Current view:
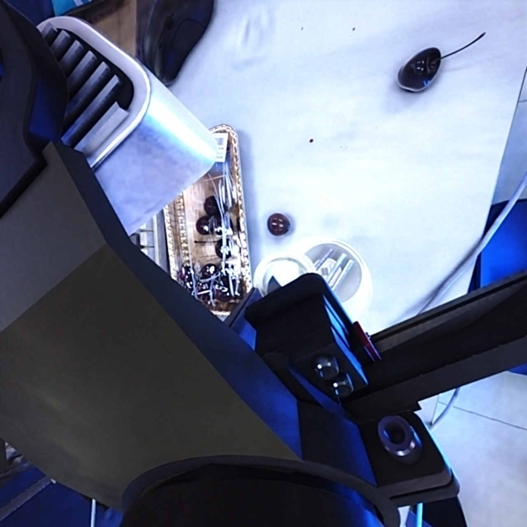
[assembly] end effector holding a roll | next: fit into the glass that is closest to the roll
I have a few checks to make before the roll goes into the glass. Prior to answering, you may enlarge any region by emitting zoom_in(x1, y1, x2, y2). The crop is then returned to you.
zoom_in(210, 180, 410, 380)
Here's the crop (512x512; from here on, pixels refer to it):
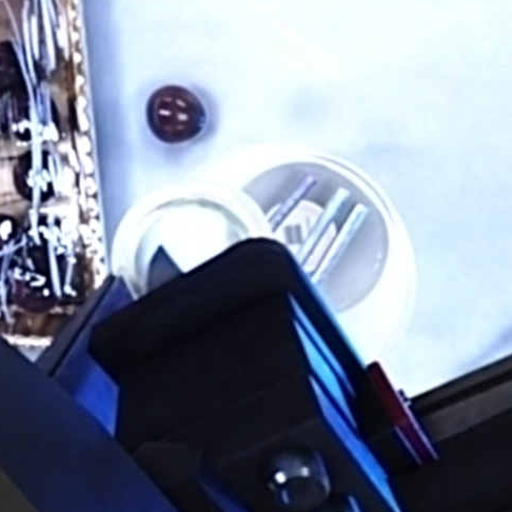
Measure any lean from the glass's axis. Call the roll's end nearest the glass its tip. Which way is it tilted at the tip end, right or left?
left
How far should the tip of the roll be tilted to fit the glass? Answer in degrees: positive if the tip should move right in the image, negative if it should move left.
+11°
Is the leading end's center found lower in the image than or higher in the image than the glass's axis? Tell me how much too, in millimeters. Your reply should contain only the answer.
9 mm higher
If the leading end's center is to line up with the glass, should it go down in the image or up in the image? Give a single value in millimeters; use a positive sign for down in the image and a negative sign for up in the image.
9
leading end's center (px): (199, 252)
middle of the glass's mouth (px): (265, 275)
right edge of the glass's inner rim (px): (403, 287)
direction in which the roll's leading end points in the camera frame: [0.24, -0.12, 0.96]
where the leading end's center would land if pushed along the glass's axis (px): (215, 244)
